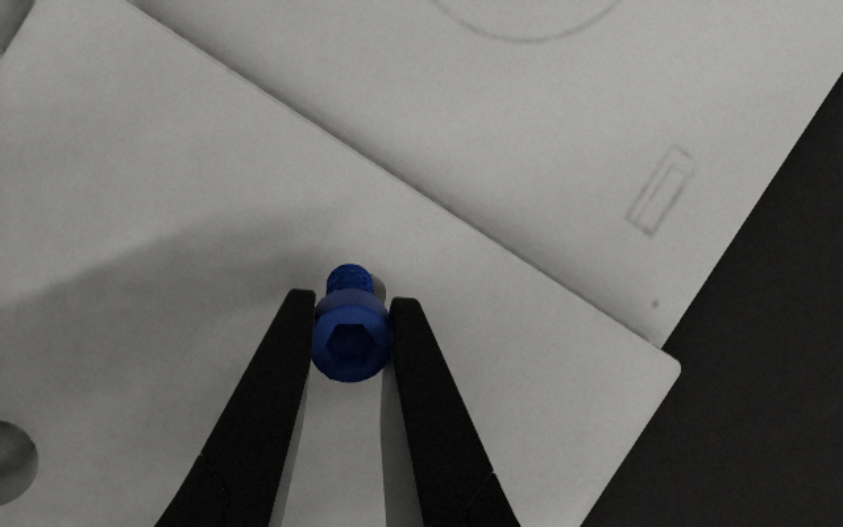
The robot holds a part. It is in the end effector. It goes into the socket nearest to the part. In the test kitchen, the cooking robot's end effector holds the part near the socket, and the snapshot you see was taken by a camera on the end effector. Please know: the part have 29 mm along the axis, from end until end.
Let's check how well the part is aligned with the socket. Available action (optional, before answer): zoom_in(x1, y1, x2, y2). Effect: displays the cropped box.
zoom_in(220, 140, 440, 360)
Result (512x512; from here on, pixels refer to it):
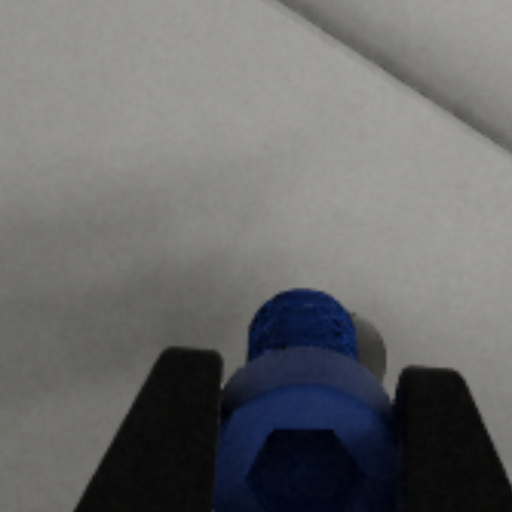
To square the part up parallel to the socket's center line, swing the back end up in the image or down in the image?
Up
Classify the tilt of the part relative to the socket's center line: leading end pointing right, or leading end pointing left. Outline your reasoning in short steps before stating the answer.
Leading end at (301, 337)
20 mm back along its center line: (303, 431)
If it were straight, that would be at (379, 416)
The difference has a component of 73.7 px left
At about 13.95 px/mm, that's 73.7 / 13.95 = 5.3 mm
Its back end leans asin(5.3 / 20) = 15° that way, so its leading end points right
Answer: Right
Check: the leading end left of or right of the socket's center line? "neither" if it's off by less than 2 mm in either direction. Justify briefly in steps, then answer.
Leading end at (301, 337), socket at (333, 365)
Gap along the axis ≈ 9.9 mm
Pushed straight in, it lands at (269, 303)
Its miss has a component of 63.5 px left
Scale that way ≈ 11.85 px/mm
Offset = 63.5 / 11.85 = 5.4 mm
Answer: Left
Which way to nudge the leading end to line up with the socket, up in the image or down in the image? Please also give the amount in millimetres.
5.8 mm down
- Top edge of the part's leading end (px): (300, 285)
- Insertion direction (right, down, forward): [-0.33, -0.26, 0.91]
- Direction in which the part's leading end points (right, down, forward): [-0.07, -0.30, 0.95]
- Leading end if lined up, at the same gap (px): (369, 401)
